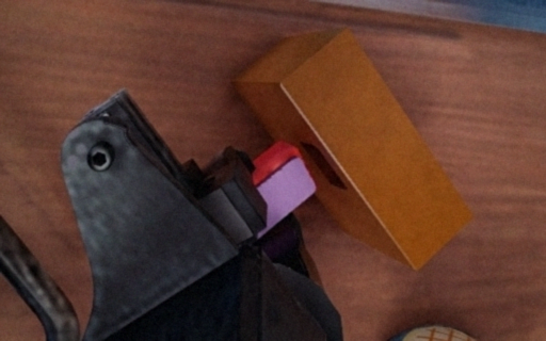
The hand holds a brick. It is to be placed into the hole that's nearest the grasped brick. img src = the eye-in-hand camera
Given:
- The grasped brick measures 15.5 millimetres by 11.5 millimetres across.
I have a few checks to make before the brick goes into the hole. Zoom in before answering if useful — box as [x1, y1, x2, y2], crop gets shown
[250, 80, 370, 200]
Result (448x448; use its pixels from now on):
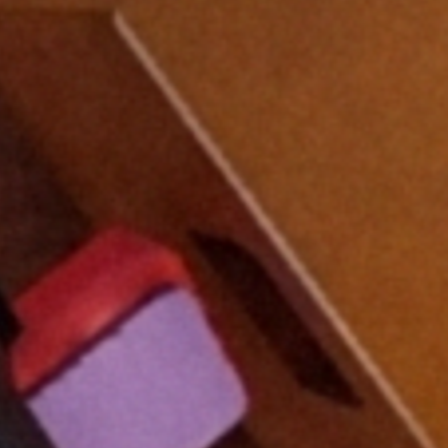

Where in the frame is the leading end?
(192, 315)

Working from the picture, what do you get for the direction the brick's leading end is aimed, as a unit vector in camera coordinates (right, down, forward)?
[0.76, -0.61, 0.24]

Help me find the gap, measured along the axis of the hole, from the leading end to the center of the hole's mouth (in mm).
4

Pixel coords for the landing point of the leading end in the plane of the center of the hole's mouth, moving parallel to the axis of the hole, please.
(226, 285)

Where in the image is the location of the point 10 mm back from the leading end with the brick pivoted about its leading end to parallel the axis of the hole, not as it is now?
(97, 398)

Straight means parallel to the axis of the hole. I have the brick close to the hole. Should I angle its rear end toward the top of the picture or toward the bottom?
Bottom

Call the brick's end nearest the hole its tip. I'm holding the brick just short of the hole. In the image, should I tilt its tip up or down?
Up

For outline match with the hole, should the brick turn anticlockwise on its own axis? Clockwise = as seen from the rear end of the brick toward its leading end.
Yes

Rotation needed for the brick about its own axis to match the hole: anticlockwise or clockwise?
Anticlockwise

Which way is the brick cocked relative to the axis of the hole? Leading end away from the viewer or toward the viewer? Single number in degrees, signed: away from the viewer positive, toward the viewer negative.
4.9

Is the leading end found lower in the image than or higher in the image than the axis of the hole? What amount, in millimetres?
5 mm higher

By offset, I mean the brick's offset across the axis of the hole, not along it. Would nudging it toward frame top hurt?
Yes

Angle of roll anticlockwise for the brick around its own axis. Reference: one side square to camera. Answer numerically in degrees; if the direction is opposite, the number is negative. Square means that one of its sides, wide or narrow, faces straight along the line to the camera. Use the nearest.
-32.9

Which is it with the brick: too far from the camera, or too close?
Too far from the camera, 5 mm.
